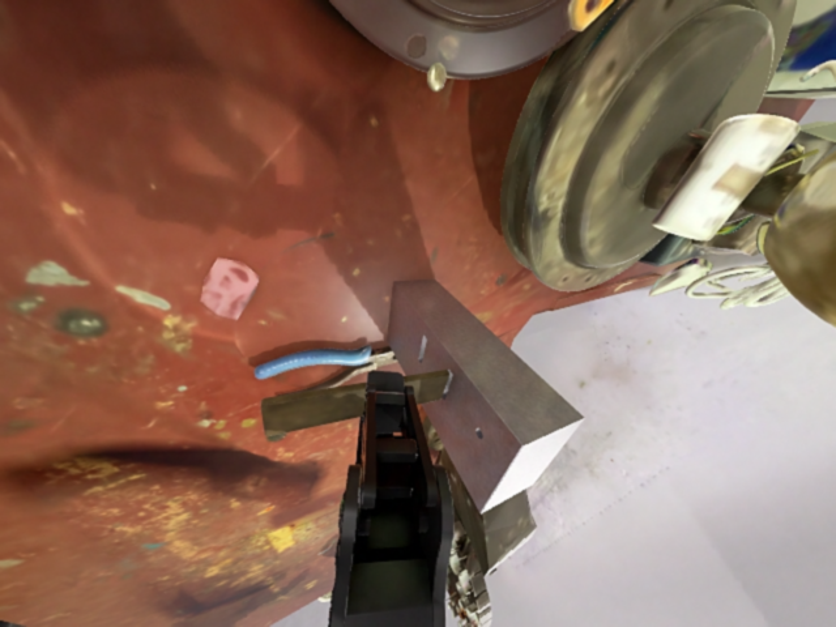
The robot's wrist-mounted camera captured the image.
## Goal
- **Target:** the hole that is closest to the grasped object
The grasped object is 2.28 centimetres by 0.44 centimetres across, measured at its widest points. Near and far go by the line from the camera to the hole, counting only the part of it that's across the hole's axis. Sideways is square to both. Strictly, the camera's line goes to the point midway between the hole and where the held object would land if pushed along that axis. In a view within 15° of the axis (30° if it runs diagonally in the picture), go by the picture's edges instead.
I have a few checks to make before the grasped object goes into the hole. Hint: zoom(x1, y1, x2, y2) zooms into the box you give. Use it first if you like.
zoom(260, 290, 490, 520)
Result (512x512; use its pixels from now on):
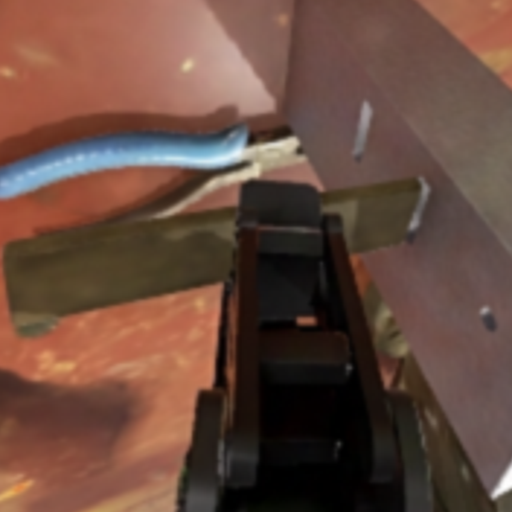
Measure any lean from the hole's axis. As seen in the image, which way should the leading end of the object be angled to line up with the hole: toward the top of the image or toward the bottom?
top
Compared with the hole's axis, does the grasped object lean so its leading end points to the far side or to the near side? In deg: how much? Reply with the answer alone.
Far side, 1.5°
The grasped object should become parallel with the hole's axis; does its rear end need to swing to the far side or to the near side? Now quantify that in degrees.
Far side, 1.5°
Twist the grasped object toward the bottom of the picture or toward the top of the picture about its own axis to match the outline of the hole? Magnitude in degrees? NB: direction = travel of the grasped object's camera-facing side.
Down, 0.4°
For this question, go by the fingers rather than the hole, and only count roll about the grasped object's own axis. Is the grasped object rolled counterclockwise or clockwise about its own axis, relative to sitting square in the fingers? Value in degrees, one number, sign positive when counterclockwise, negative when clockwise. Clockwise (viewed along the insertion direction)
-0.9
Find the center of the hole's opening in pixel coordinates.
[415, 211]
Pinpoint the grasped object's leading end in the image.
[411, 211]
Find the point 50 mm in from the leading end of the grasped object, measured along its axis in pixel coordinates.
[231, 244]
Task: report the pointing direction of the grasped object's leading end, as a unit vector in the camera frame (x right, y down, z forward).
[0.90, -0.04, 0.44]
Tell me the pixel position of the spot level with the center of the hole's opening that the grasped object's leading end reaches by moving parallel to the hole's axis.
[420, 208]
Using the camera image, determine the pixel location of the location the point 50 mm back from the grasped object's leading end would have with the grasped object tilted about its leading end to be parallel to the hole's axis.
[232, 258]
